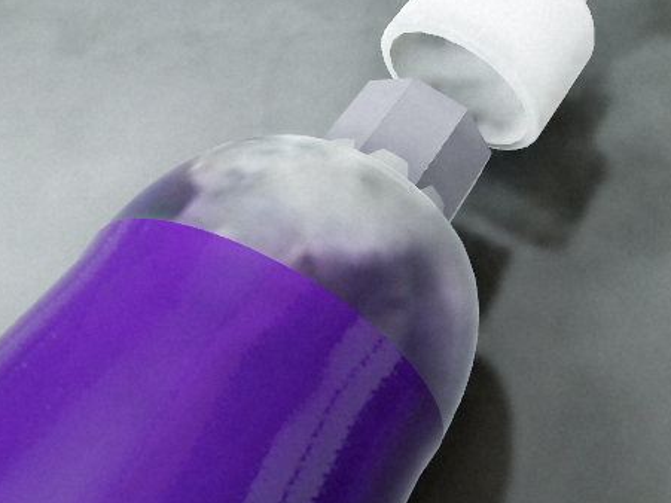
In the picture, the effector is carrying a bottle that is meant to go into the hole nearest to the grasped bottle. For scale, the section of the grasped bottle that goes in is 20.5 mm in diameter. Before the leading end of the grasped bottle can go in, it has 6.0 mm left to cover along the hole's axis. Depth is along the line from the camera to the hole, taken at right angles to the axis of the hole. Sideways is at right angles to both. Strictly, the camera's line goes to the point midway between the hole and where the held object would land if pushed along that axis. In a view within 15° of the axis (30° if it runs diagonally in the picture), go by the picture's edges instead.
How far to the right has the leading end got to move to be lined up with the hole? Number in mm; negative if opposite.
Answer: 0.3
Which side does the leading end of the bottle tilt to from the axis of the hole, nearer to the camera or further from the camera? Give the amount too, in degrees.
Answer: further, 11°
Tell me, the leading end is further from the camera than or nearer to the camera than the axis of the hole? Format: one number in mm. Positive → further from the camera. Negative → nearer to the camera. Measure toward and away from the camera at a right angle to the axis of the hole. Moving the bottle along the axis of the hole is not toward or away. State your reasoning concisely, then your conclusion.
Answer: Leading end at (424, 132), hole at (458, 90)
Gap along the axis ≈ 6.0 mm
Pushed straight in, it lands at (446, 103)
Its miss has a component of 17.5 px further from the camera
Scale that way ≈ 3.04 px/mm
Offset = 17.5 / 3.04 = 5.8 mm
Answer: 5.8
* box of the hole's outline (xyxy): [389, 31, 527, 143]
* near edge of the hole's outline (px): (481, 58)
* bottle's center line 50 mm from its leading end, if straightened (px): (201, 434)
